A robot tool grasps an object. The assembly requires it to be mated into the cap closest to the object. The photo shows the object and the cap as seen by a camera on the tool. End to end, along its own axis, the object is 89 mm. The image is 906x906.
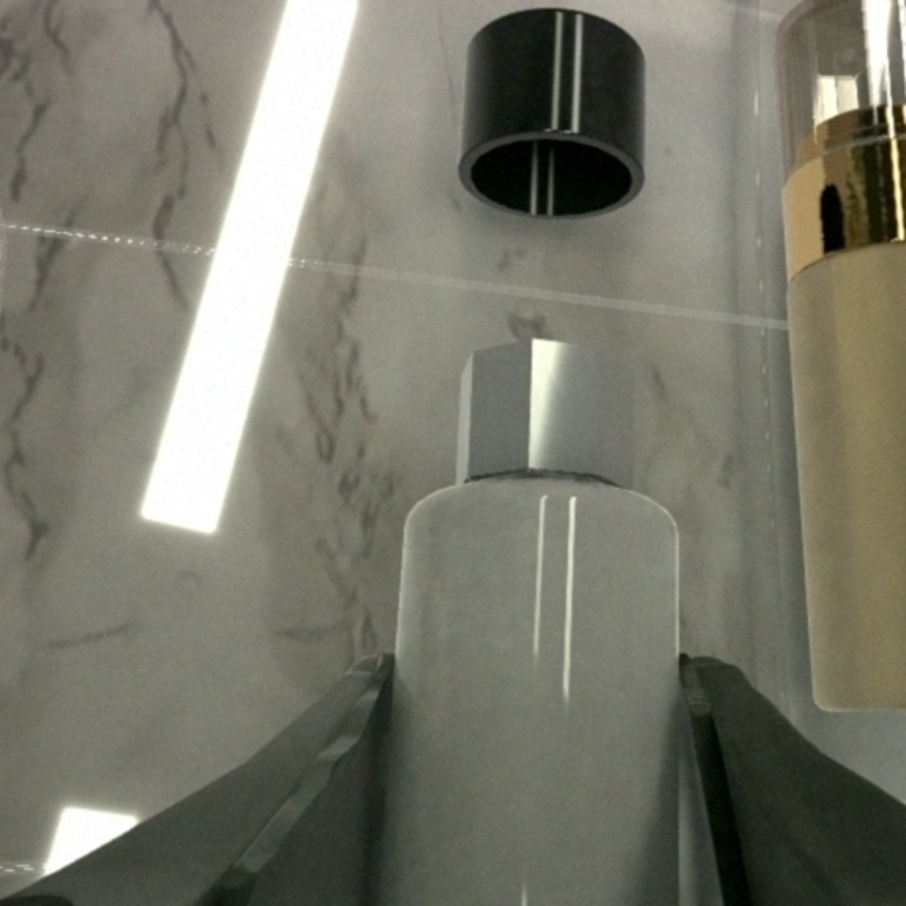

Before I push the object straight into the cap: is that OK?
Not yet. Tilt the object's tail end 4 degrees farther from the camera, pivoting on its leading end. Shift the object 0.0128 m farther from the camera. Then push it straight in.
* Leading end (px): (546, 372)
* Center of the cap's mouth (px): (551, 179)
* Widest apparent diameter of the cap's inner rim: 163 px
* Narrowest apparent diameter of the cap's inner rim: 76 px
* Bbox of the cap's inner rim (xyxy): [470, 138, 632, 215]
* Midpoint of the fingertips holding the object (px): (533, 652)
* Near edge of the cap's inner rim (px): (552, 138)
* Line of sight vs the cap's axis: 63 degrees
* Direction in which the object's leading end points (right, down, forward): [0.02, -0.95, 0.31]
